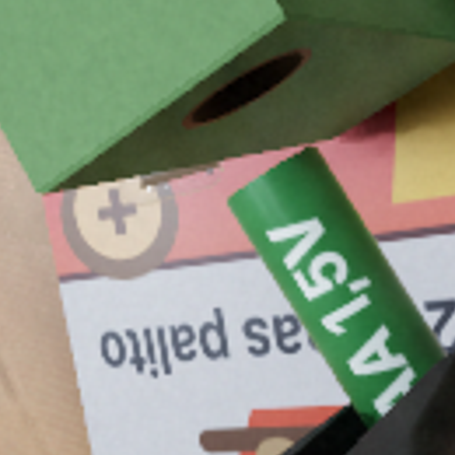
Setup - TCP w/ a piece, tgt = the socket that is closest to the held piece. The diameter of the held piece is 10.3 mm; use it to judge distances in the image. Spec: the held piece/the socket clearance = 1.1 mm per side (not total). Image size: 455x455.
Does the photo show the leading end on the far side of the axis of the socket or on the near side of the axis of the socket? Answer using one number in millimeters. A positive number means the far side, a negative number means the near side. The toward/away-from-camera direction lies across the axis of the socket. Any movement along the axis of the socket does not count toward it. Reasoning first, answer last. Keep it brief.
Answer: Leading end at (268, 171), socket at (247, 89)
Gap along the axis ≈ 7.8 mm
Pushed straight in, it lands at (228, 101)
Its miss has a component of 0.9 px to the far side
Scale that way ≈ 2.11 px/mm
Offset = 0.9 / 2.11 = 0.4 mm
Final answer: 0.4

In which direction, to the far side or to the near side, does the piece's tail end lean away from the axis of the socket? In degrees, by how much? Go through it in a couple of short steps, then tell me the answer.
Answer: If it were straight, the piece would be seen about 83° from end-on
It's seen about 88° from end-on
Its tail end leans 88 - 83 = 5° to the far side, so its leading end points to the near side
Final answer: far side, 5 degrees
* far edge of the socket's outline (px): (252, 100)
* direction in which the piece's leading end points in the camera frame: [-0.53, -0.85, -0.01]
